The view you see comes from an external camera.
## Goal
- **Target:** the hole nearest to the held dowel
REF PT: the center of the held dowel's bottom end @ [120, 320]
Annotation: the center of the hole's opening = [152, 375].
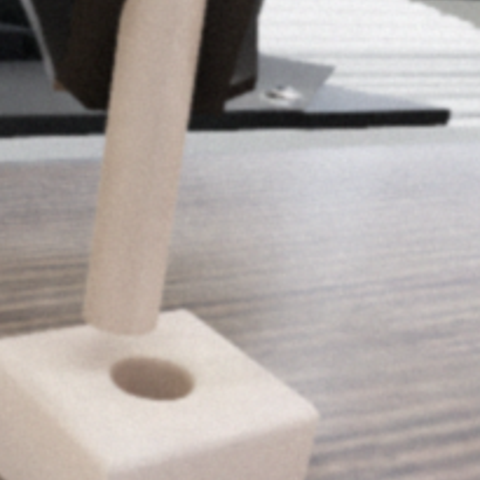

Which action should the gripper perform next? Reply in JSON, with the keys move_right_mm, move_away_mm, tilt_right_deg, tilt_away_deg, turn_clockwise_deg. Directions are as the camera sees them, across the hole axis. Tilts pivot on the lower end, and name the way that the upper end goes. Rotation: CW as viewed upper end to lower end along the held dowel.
{"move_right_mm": 4.8, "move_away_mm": -3.7, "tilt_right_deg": 0, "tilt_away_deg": -5, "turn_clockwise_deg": 0}
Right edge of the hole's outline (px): [194, 382]
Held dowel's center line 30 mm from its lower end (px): [157, 69]
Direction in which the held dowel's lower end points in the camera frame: [-0.15, 0.92, 0.36]
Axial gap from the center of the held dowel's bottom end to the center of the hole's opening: 4.6 mm
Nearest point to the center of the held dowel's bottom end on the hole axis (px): [158, 341]
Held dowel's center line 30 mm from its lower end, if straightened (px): [156, 74]
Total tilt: 5°
